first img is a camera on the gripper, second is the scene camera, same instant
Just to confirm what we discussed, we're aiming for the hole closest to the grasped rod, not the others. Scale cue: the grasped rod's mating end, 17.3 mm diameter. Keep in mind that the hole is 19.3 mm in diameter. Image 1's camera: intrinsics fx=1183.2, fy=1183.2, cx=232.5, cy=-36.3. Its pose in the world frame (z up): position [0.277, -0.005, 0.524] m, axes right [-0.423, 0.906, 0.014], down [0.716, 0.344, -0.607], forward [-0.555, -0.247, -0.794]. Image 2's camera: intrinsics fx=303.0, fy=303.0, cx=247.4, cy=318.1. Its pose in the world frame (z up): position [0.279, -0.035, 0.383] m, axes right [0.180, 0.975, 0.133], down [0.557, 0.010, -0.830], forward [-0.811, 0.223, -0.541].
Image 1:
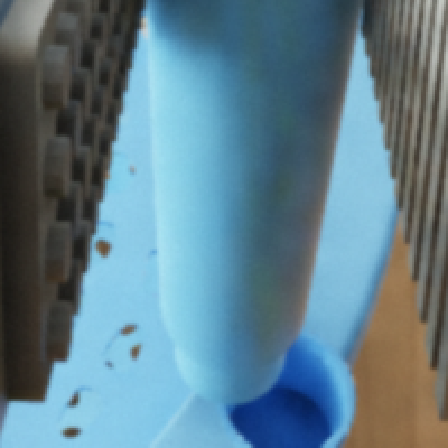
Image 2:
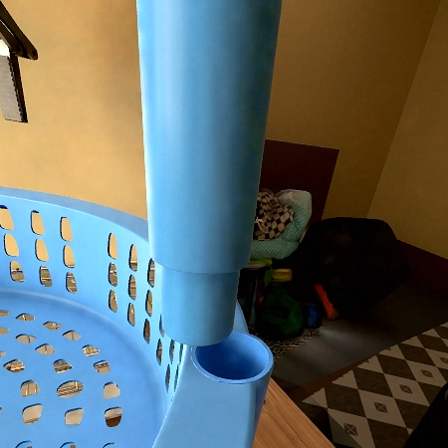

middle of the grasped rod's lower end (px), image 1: (230, 351)
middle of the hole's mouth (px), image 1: (285, 393)
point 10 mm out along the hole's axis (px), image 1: (288, 373)
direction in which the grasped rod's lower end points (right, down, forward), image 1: [-0.03, 0.65, 0.76]
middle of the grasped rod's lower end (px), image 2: (198, 326)
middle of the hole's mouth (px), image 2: (232, 353)
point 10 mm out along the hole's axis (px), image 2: (236, 323)
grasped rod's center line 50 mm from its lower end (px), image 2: (208, 68)
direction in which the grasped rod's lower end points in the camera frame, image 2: [-0.11, 0.86, 0.50]
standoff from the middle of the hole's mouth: 9.4 mm
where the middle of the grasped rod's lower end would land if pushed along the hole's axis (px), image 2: (196, 355)
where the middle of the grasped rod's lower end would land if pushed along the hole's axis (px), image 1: (229, 371)
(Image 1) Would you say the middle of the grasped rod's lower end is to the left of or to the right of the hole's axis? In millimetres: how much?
left, 9.4 mm
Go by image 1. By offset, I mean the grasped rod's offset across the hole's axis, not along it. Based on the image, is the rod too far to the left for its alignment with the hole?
Yes
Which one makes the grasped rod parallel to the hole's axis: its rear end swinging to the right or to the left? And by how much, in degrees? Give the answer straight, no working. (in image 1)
0°
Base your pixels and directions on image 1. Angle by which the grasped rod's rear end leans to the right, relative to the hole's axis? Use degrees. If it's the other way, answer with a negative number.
0
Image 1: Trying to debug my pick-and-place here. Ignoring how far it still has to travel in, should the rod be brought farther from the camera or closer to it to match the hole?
Closer
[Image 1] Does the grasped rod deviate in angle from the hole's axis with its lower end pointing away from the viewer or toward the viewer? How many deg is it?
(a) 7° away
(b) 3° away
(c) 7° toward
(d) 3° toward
d
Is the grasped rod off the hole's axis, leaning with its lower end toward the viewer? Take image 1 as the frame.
yes
